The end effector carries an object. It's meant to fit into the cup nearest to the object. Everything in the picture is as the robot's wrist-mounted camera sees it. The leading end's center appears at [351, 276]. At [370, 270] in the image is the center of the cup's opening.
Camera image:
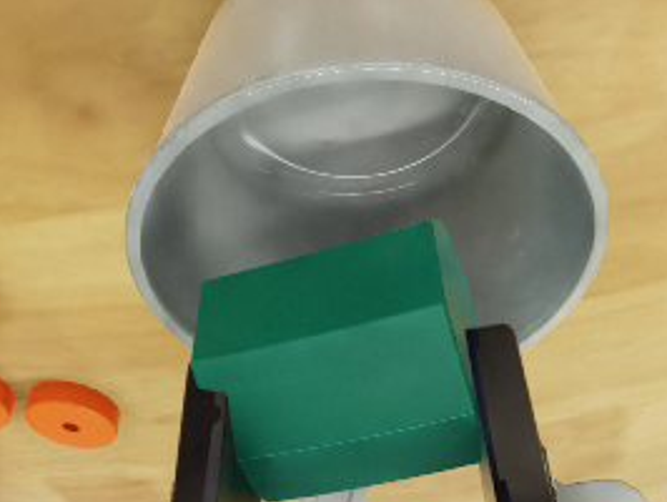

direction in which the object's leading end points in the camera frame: [-0.05, -0.55, 0.83]
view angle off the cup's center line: 49 degrees
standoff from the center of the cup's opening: 1 mm
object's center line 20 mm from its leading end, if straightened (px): [356, 370]
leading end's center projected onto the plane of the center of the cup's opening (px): [351, 271]

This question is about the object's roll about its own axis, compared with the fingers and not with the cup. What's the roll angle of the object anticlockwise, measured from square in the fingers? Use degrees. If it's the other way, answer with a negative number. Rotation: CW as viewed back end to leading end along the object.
13

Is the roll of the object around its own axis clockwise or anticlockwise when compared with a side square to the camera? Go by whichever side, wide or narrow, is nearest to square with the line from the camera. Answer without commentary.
anticlockwise

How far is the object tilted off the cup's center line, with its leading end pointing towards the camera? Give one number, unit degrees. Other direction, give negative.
0

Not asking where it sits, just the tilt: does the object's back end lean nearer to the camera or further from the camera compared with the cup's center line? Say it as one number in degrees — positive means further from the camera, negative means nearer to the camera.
0
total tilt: 0 degrees
